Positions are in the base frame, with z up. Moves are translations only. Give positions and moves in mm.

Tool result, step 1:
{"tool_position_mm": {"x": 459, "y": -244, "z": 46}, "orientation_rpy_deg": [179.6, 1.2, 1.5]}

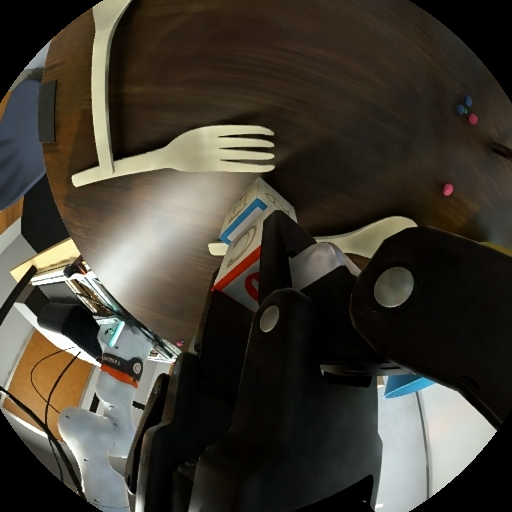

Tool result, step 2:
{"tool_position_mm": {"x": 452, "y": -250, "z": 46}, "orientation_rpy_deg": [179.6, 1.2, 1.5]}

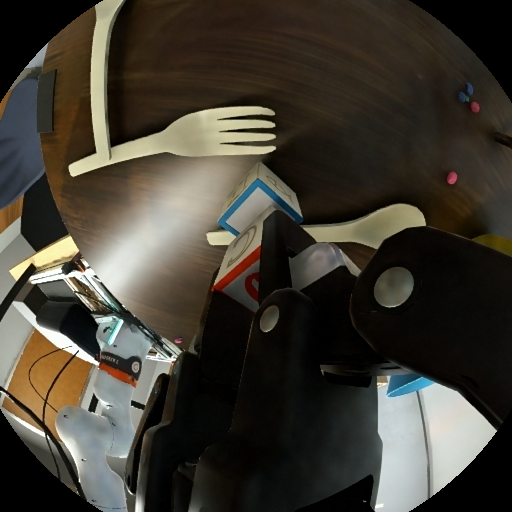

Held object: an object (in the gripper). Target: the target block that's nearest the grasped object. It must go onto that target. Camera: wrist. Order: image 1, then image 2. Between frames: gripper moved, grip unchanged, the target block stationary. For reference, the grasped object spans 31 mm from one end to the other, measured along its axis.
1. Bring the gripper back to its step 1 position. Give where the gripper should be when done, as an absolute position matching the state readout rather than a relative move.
{"x": 459, "y": -244, "z": 46}
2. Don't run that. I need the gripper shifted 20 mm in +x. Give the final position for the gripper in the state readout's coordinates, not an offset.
{"x": 472, "y": -250, "z": 46}
